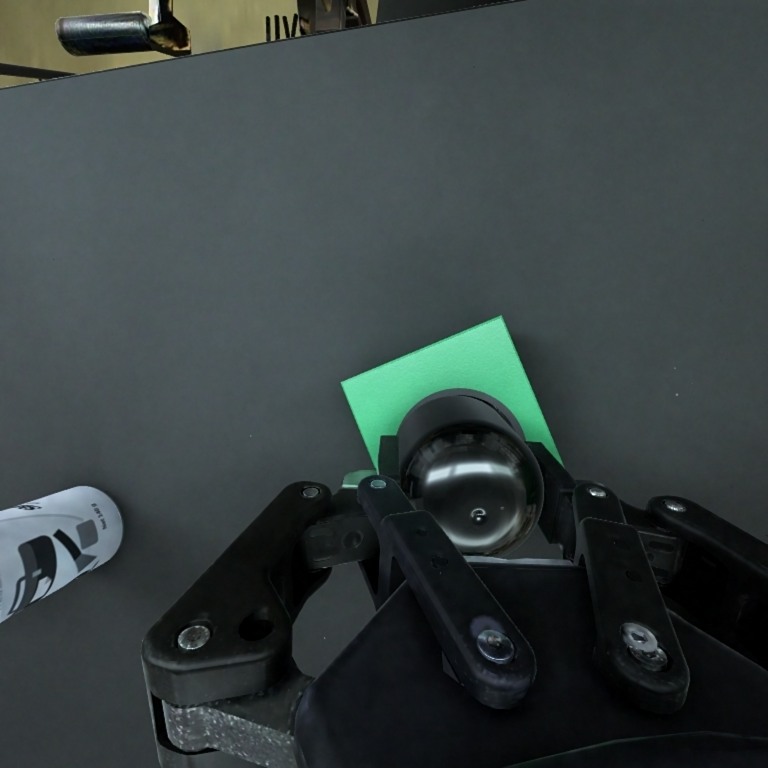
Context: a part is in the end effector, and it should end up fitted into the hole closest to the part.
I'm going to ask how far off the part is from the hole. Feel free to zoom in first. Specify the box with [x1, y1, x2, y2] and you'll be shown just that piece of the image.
[360, 320, 600, 560]
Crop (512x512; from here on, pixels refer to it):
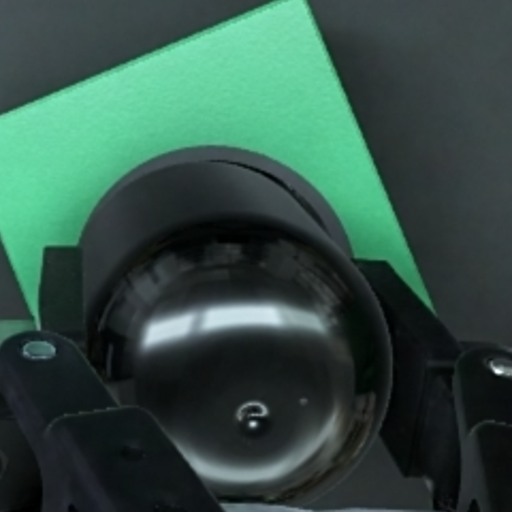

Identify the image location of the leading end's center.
[197, 284]

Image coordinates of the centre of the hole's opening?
[211, 285]

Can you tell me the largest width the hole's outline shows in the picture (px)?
257

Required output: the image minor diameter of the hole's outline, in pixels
247

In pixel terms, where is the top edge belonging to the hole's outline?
[212, 159]

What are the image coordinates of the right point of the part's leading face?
[325, 282]

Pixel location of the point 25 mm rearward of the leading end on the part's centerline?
[219, 337]

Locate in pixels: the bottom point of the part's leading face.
[193, 401]

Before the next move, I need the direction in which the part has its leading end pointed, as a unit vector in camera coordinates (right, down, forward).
[0.01, -0.21, 0.98]

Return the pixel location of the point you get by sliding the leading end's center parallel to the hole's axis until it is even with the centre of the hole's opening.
[196, 278]

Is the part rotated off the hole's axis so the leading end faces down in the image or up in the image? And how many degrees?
9.8 degrees up

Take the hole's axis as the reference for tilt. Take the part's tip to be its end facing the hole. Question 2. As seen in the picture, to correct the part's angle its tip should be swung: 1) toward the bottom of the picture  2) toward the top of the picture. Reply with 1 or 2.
1

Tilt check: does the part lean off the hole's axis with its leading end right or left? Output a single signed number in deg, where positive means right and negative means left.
-7.7

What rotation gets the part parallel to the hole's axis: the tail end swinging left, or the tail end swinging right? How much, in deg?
7.7 degrees left

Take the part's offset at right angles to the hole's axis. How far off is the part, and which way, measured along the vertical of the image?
1.3 mm toward the top

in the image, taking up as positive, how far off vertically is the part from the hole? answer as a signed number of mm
+1.3 mm
